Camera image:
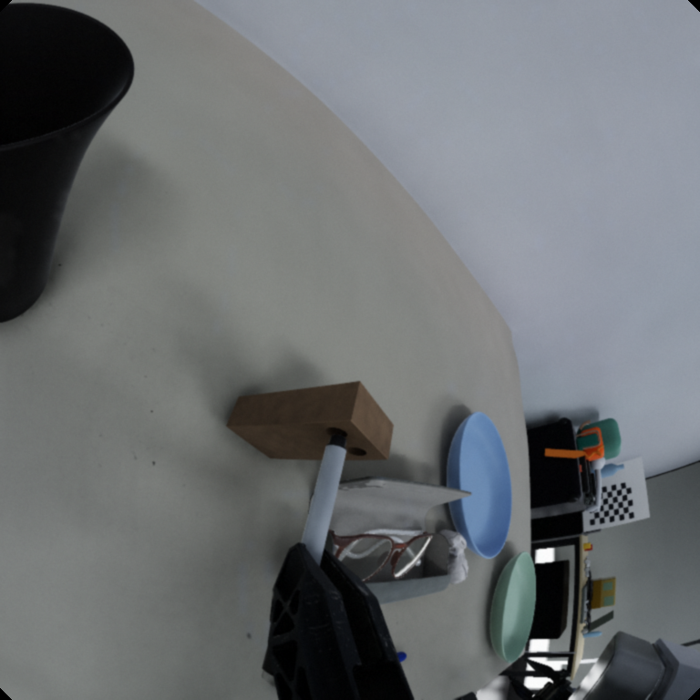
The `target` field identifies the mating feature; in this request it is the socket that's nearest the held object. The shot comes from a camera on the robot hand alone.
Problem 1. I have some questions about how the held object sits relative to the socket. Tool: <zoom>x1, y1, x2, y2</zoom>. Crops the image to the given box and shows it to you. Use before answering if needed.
<zoom>300, 420, 410, 530</zoom>
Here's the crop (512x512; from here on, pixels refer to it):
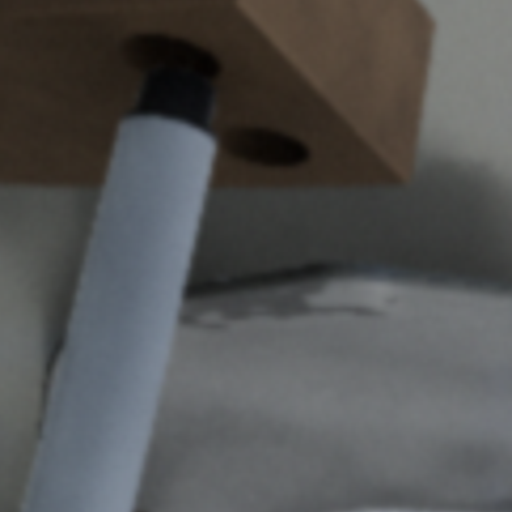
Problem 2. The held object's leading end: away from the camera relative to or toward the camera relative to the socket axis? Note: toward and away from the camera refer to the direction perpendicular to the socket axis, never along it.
toward
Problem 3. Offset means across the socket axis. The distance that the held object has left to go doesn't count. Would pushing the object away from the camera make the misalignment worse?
No
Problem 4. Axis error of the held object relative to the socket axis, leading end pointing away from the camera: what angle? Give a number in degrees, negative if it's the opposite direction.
-1
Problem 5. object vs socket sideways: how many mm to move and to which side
1.6 mm, left
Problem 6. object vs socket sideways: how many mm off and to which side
1.6 mm, right
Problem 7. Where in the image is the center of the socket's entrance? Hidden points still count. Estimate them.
(169, 59)
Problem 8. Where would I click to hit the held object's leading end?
(181, 81)
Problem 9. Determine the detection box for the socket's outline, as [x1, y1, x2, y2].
[119, 34, 220, 82]
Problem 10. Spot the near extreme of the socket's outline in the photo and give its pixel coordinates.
(174, 37)
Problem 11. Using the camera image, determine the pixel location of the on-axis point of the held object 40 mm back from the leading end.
(83, 487)
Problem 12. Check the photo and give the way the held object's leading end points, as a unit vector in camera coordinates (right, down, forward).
[0.20, -0.77, 0.61]
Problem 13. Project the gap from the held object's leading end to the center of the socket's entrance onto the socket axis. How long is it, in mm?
3.1 mm
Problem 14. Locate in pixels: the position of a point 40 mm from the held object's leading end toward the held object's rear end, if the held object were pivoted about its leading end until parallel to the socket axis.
(82, 485)
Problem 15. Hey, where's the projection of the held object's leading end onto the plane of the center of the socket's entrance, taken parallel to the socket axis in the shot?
(187, 52)
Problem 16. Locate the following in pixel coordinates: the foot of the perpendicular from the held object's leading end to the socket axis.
(162, 86)
